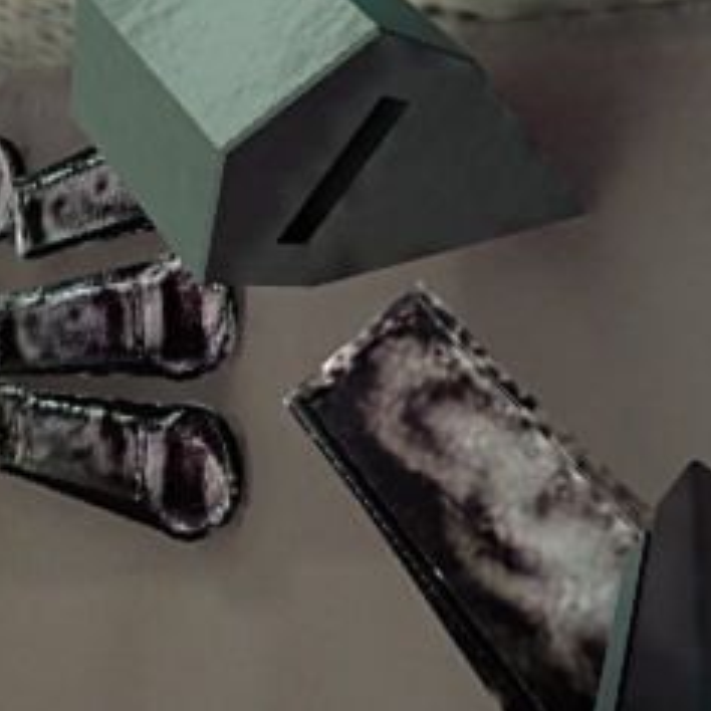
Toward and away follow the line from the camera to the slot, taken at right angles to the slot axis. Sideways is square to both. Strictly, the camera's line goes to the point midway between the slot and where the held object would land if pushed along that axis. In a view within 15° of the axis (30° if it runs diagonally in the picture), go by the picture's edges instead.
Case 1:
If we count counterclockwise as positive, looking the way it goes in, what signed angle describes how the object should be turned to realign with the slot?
25°
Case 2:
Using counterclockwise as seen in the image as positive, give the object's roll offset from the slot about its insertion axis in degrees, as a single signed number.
-25
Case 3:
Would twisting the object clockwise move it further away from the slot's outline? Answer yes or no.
Yes
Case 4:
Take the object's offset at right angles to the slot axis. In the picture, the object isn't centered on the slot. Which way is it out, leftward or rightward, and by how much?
Leftward, 8.5 mm
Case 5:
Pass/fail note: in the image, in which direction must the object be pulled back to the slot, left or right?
Right
